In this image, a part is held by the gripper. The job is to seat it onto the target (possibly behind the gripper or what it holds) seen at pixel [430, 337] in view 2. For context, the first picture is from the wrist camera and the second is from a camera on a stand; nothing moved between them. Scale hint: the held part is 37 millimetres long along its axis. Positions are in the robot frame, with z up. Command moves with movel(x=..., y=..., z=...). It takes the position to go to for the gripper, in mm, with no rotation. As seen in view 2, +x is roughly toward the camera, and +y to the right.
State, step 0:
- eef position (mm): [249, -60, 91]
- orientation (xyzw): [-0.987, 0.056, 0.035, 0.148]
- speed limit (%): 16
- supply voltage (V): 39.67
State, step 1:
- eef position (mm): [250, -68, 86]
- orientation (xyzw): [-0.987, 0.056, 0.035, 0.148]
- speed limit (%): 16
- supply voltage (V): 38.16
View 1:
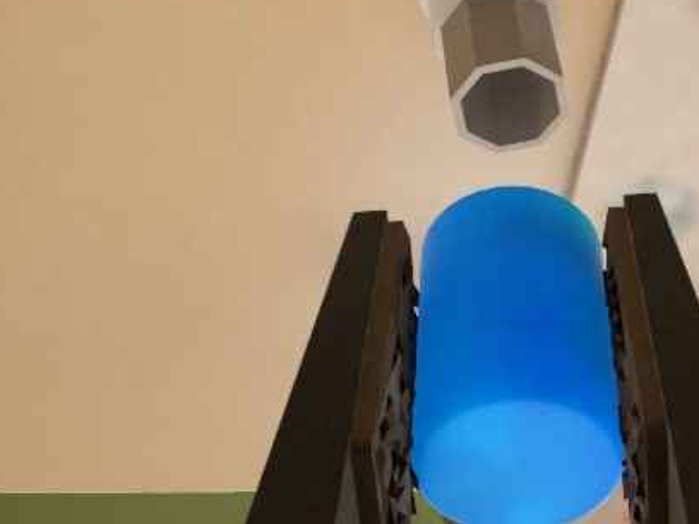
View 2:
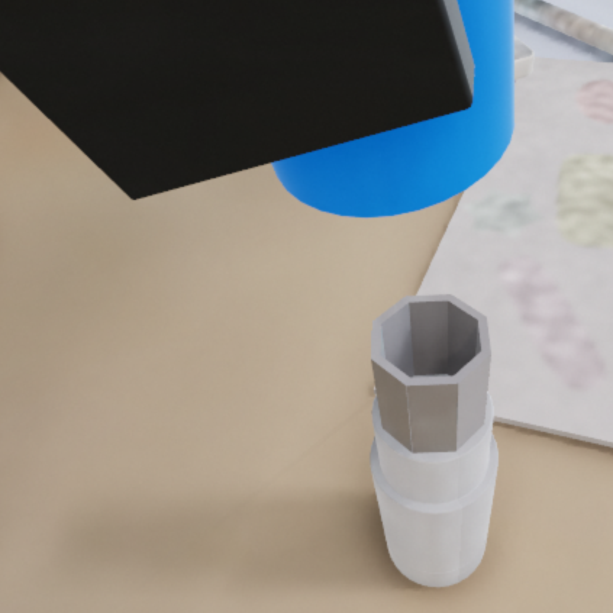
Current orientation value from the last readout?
[-0.987, 0.056, 0.035, 0.148]
